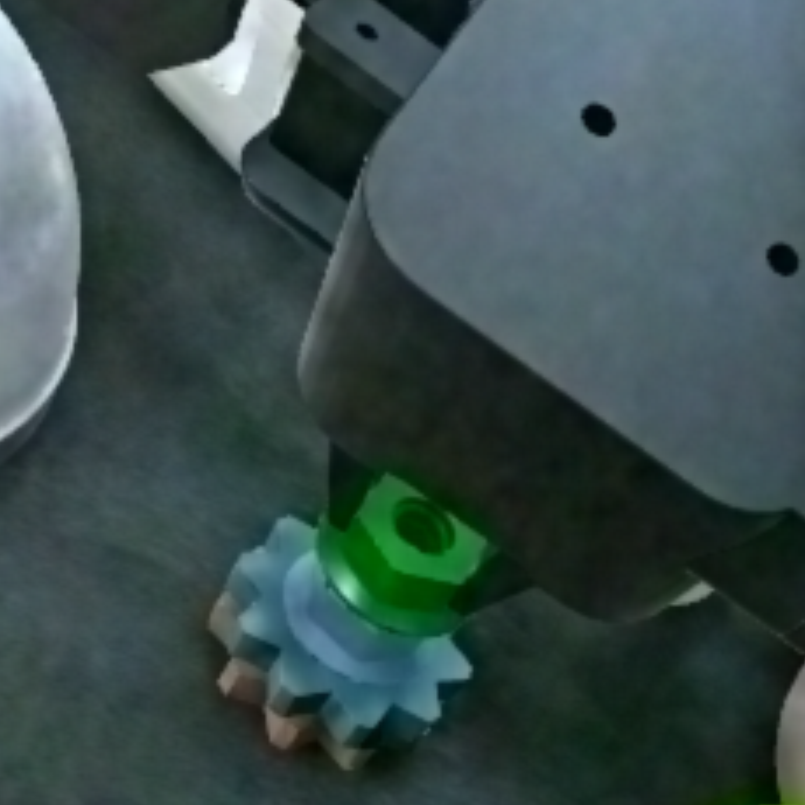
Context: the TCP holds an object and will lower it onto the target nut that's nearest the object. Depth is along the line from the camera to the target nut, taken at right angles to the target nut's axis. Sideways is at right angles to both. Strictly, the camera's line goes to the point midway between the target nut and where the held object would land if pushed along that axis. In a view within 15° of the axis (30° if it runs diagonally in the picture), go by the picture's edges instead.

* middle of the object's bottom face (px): (397, 565)
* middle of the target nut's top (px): (383, 581)
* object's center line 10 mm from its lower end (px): (418, 533)
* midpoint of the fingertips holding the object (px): (412, 558)
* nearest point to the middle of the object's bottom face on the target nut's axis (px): (401, 555)
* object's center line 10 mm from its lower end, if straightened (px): (419, 533)
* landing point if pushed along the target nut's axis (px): (378, 591)

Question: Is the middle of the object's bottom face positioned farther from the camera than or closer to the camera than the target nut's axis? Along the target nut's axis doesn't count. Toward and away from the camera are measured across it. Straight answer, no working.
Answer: closer

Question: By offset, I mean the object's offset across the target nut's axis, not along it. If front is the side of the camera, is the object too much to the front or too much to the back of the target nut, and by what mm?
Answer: Too much to the front, 3 mm.

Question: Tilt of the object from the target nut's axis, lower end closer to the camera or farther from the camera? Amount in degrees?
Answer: farther, 1.2°
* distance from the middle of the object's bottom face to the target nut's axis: 3 mm
